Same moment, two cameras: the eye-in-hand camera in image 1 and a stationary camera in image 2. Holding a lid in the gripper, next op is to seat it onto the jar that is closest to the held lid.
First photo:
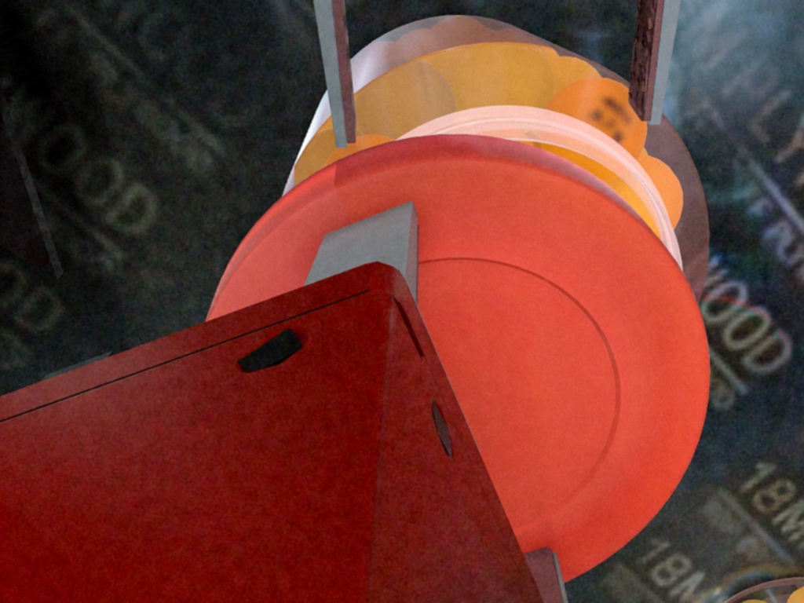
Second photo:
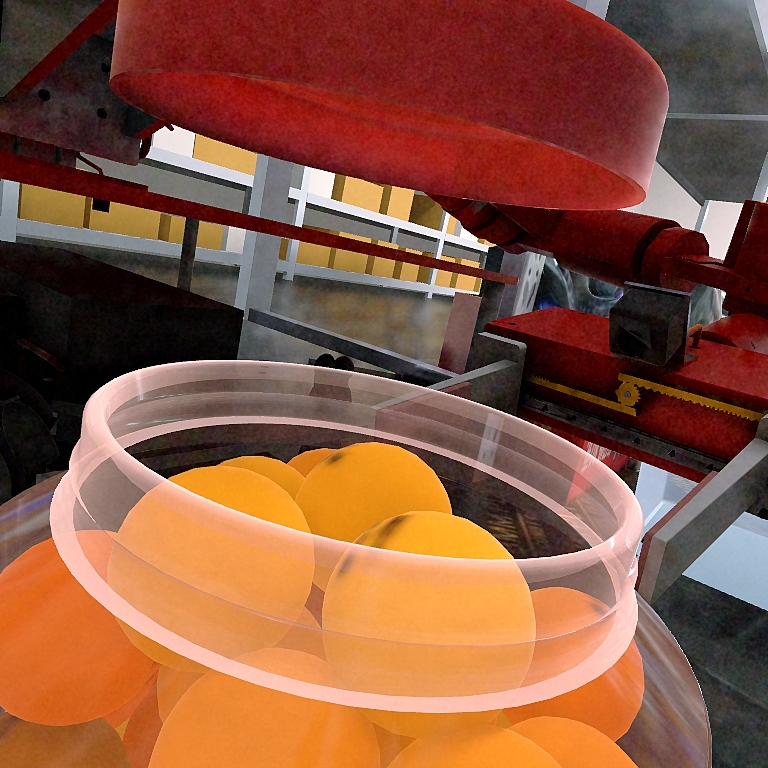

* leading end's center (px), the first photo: (446, 372)
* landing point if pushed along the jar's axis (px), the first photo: (431, 285)

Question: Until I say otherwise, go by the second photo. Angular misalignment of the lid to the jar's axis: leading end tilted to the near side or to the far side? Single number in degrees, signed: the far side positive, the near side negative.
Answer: 1

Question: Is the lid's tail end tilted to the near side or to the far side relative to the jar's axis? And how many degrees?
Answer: near side, 1°
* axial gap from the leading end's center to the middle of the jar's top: 62.8 mm
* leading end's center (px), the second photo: (383, 158)
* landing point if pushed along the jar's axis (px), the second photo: (337, 394)

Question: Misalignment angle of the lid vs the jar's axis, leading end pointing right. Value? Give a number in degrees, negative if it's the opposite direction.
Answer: 1
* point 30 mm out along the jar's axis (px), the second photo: (399, 302)
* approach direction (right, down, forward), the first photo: [-0.03, -0.38, 0.92]

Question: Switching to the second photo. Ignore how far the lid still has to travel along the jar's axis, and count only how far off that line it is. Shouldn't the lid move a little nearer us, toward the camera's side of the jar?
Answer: Yes
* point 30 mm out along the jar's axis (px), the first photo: (519, 347)
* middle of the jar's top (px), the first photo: (505, 309)
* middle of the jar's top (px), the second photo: (372, 427)

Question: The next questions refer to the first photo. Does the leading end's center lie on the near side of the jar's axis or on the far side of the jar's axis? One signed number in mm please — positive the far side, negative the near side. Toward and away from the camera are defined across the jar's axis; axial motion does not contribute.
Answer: -15.3
